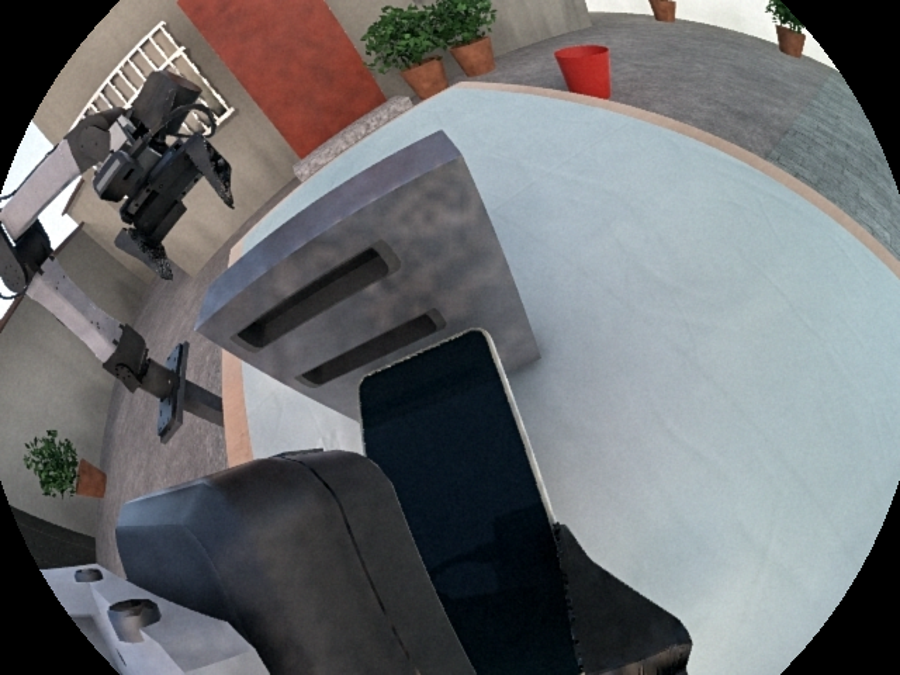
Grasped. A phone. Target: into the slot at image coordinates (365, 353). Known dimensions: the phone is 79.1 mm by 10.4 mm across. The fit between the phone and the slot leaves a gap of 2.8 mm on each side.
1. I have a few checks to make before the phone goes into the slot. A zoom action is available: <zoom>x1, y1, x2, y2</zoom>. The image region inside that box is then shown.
<zoom>170, 125, 720, 675</zoom>
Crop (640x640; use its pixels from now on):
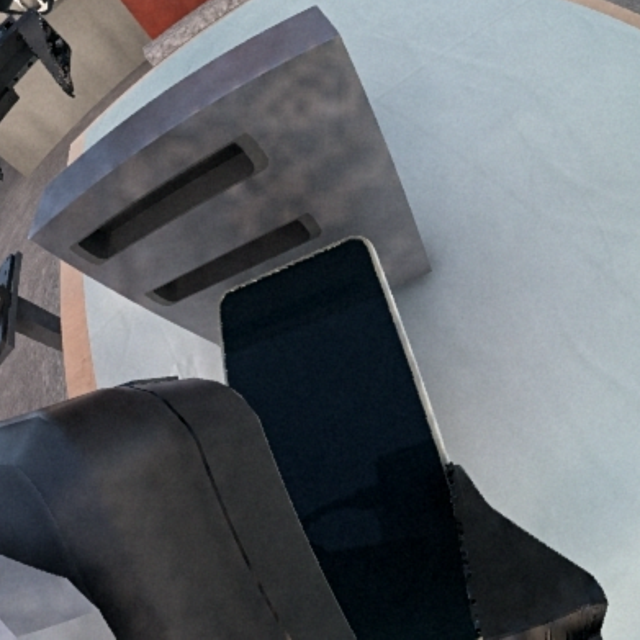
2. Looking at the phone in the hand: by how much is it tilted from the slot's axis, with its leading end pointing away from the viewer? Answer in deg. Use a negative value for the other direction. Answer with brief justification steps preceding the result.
If it were straight, the phone would be seen about 56° from end-on
It's seen about 56° from end-on
Its back end leans 56 - 56 = 0°
=> 0
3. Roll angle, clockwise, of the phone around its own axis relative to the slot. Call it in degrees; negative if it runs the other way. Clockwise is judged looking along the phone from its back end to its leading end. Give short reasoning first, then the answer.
Across its leading end, its midline runs from (226, 295) to (359, 237)
Matched to the slot, that would run from (227, 295) to (359, 236)
So it's rolled about 1° clockwise
=> 1
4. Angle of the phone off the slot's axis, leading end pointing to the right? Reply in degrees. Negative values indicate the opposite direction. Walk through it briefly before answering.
Leading end at (289, 267)
50 mm back along its center line: (312, 369)
If it were straight, that would be at (312, 369)
The difference has a component of 0.9 px to the left
At about 2.51 px/mm, that's 0.9 / 2.51 = 0.4 mm
Its back end leans asin(0.4 / 50) = 0° that way
=> 0
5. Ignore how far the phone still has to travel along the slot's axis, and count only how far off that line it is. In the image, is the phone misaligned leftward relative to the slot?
No
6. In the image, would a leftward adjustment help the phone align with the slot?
Yes
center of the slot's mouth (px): (227, 266)
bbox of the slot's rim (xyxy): [153, 221, 310, 301]
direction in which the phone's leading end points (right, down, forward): [-0.22, -0.78, 0.59]
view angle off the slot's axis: 54°
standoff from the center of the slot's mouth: 7.4 mm
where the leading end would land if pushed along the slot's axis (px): (286, 255)
